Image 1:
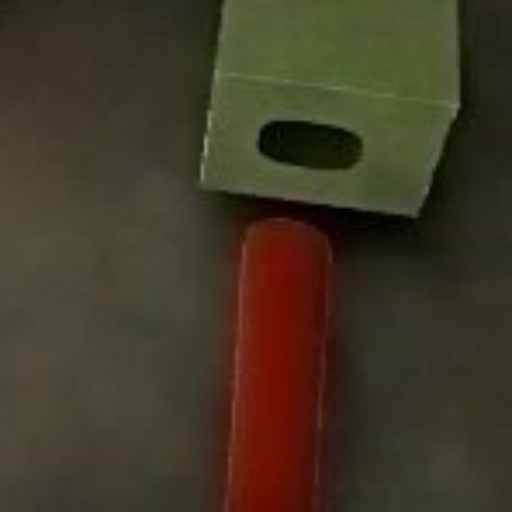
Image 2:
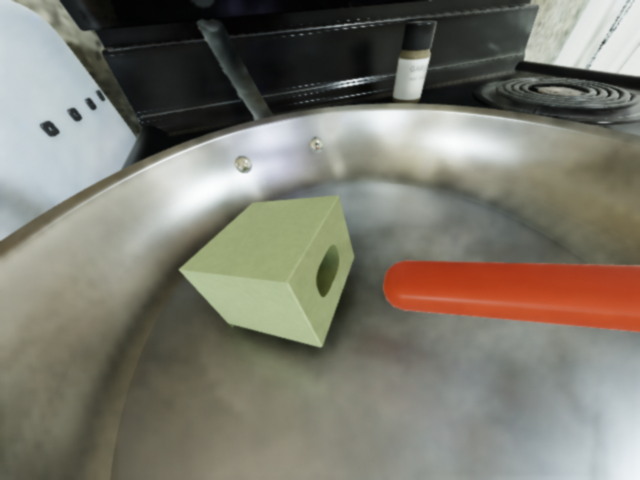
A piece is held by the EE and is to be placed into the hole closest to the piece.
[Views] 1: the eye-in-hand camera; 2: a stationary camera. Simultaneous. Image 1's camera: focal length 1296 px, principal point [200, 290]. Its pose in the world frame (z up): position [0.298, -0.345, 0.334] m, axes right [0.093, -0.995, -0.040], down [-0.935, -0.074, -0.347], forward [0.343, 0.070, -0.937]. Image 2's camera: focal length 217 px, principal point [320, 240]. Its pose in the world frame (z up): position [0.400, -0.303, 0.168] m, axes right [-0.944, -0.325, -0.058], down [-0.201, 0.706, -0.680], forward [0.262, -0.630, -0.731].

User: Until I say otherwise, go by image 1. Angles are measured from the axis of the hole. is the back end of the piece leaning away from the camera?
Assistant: no

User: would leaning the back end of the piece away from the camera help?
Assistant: yes

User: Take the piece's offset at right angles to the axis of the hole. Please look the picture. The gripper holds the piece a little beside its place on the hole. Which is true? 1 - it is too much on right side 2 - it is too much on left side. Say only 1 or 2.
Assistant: 2

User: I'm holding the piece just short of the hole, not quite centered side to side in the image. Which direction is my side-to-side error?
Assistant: Leftward.
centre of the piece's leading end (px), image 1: [288, 226]
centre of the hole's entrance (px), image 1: [310, 145]
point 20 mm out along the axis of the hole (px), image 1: [304, 224]
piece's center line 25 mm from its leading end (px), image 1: [281, 331]
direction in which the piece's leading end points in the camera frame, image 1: [0.09, -0.78, 0.62]
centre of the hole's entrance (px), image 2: [328, 269]
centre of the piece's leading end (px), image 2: [385, 282]
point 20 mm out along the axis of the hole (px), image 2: [384, 274]
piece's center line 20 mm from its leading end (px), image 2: [459, 287]
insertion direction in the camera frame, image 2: [-0.89, -0.01, 0.45]
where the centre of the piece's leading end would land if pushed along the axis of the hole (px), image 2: [326, 277]
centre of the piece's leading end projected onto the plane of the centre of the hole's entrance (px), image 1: [294, 146]

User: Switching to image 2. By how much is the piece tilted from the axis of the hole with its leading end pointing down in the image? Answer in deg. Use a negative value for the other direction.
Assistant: 2

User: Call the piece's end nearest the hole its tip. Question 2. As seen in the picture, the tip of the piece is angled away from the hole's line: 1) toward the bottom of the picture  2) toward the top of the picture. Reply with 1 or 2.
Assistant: 1
